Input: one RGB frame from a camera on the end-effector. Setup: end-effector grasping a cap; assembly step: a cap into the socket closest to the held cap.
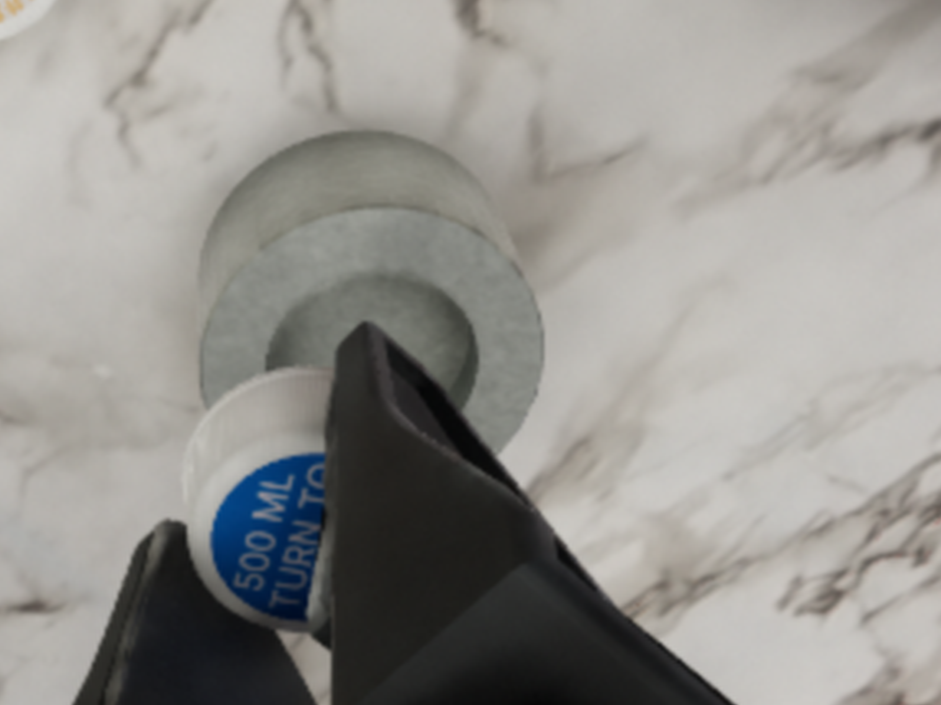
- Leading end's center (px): (305, 472)
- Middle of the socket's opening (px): (371, 369)
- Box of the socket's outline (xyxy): [265, 270, 478, 460]
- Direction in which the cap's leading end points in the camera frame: [-0.01, -0.58, 0.81]
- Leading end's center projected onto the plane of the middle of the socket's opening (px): (287, 328)
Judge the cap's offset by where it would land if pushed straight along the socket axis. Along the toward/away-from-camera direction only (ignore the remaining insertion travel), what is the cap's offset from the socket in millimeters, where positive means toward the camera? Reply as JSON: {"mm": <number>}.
{"mm": 9.2}
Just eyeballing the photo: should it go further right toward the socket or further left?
It should go further right.
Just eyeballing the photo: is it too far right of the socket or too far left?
It's too far left.
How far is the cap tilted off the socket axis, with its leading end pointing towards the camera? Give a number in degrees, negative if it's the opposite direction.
1
